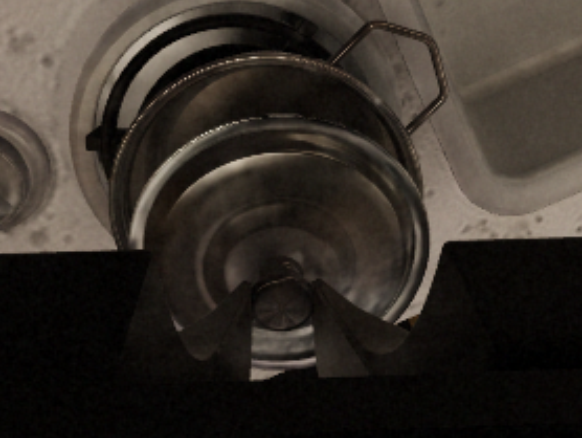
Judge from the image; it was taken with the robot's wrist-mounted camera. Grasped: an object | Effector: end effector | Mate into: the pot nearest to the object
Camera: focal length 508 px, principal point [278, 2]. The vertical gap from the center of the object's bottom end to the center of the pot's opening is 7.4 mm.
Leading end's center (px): [280, 249]
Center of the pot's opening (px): [267, 207]
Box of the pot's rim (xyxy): [114, 60, 417, 339]
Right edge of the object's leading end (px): [429, 245]
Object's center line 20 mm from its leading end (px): [282, 303]
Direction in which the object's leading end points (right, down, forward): [-0.02, -0.25, 0.97]
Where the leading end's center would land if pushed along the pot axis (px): [279, 234]

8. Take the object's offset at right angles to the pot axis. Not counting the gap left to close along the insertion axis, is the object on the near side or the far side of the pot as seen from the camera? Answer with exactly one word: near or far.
far

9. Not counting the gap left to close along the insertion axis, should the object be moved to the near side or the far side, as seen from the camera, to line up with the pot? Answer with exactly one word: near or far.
near

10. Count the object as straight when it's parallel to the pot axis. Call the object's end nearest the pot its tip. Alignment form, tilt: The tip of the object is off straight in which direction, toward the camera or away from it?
The tip is off straight by 5.2° toward the camera.

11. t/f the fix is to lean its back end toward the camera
true
